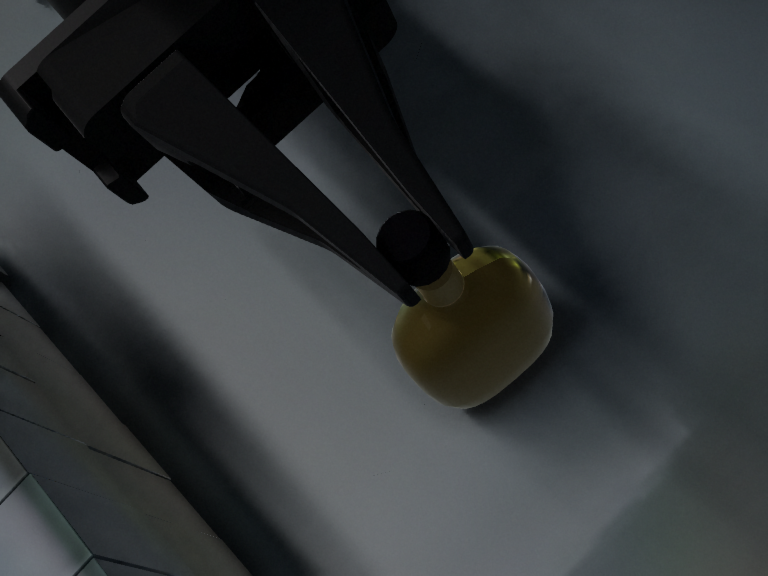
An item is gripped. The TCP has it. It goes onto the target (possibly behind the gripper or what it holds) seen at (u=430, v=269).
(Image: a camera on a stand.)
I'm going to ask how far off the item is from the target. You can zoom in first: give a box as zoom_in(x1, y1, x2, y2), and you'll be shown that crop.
zoom_in(380, 200, 490, 310)
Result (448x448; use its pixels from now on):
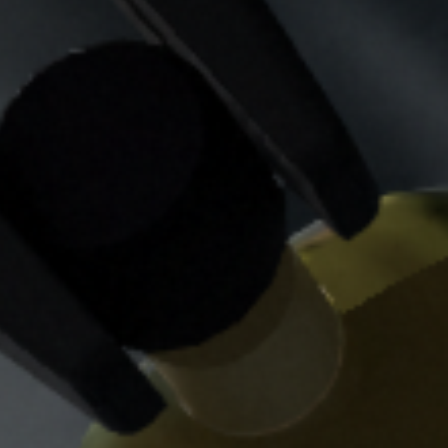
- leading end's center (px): (172, 242)
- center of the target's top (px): (206, 283)
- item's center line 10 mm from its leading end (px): (119, 174)
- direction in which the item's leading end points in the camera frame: [0.35, 0.38, 0.86]
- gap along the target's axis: 6.9 mm
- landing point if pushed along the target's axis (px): (203, 284)
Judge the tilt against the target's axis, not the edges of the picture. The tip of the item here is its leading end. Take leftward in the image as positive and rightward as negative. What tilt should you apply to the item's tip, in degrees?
2°
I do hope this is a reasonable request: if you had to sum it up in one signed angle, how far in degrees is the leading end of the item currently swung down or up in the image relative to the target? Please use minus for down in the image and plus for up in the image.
-2°
